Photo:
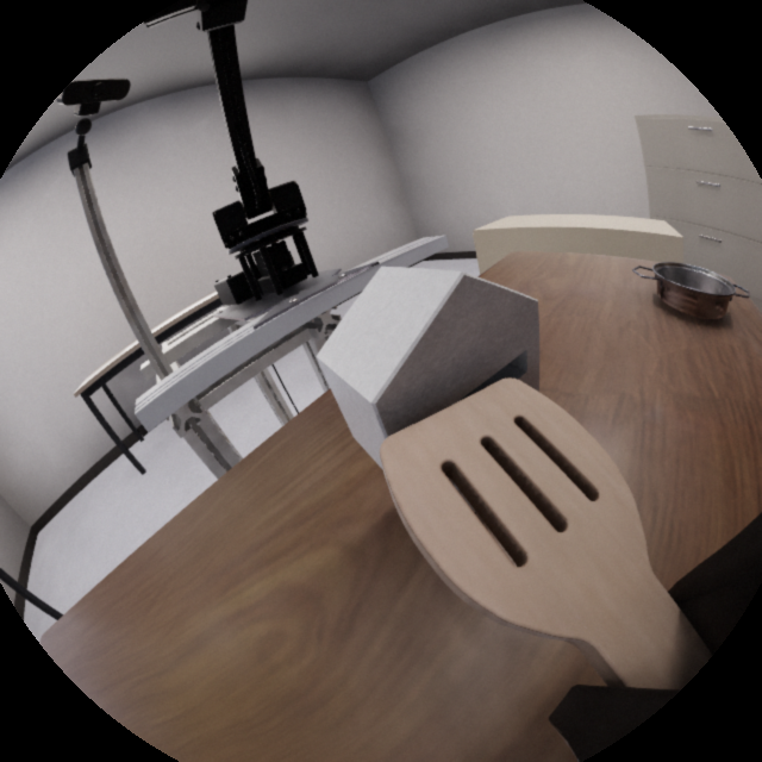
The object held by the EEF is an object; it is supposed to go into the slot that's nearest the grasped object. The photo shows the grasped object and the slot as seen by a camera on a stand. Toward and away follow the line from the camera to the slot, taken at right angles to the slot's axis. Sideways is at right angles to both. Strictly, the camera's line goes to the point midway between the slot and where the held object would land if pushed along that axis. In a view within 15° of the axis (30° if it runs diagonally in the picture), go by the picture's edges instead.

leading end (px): (450, 414)
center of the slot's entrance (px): (482, 396)
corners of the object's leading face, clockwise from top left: (377, 438), (509, 373), (505, 394), (381, 457)
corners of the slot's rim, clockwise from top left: (417, 429), (526, 349), (527, 371), (424, 451)
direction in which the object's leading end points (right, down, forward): [-0.43, -0.57, 0.70]
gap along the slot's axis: 4.7 mm
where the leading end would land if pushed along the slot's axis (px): (437, 405)

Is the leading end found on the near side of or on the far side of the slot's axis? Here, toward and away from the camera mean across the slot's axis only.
near side

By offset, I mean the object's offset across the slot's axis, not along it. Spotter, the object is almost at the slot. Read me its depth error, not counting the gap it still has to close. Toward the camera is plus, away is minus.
+14.5 mm

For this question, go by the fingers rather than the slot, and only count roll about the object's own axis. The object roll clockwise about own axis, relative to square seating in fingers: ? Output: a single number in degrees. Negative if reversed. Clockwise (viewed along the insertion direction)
0

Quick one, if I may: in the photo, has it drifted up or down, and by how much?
Down, 7.7 mm

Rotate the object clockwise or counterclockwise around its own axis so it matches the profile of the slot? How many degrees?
4° counterclockwise

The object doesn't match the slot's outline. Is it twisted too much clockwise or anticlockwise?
clockwise
